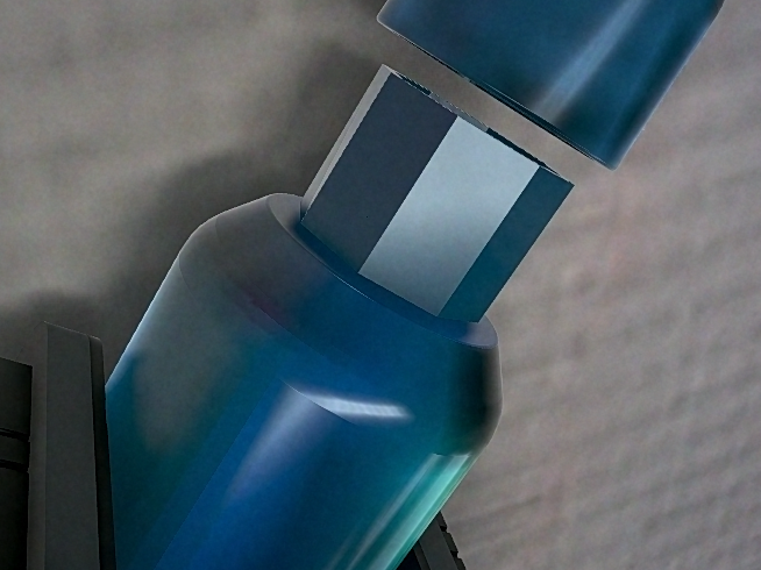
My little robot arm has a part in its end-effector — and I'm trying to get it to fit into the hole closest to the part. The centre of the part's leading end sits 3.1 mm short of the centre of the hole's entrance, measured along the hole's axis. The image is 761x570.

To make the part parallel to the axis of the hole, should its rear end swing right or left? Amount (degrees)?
1° left
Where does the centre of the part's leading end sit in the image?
[476, 122]
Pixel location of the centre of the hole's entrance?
[493, 95]
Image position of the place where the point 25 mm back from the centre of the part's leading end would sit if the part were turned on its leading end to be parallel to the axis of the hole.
[347, 316]
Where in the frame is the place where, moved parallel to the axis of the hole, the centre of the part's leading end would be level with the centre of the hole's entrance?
[494, 95]
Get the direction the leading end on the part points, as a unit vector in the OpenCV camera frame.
[0.50, -0.82, -0.28]
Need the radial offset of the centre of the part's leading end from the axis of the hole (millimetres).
2.0
